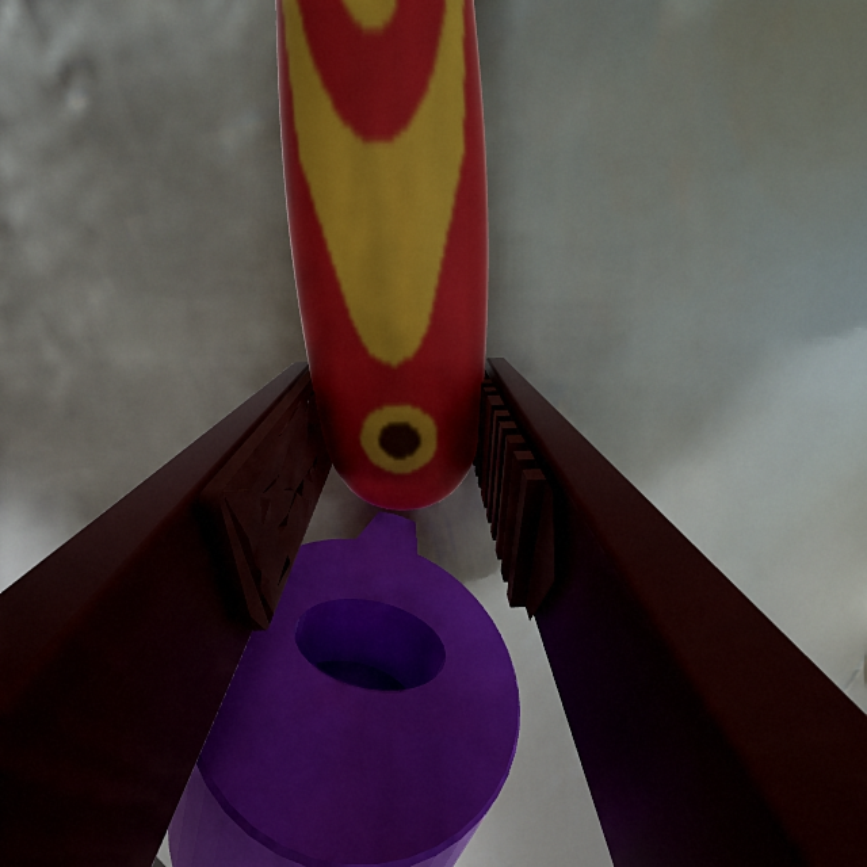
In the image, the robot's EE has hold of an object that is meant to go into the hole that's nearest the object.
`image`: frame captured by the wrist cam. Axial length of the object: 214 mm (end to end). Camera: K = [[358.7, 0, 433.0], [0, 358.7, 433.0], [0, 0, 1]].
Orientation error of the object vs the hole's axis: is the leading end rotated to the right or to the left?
Right

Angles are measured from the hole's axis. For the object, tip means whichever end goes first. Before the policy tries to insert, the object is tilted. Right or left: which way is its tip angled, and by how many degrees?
Right, 19 degrees

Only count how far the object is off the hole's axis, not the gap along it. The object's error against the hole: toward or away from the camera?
Away

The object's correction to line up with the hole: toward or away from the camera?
Toward

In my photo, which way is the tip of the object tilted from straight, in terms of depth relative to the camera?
Away from the camera

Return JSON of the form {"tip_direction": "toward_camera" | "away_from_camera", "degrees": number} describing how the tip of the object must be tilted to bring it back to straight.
{"tip_direction": "toward_camera", "degrees": 5}
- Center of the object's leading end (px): (407, 504)
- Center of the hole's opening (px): (373, 639)
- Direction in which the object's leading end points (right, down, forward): [0.03, 0.93, 0.38]
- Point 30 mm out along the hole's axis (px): (415, 522)
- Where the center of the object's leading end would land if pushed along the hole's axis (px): (375, 597)
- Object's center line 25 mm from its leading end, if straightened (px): (444, 396)
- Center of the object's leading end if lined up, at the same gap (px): (409, 537)
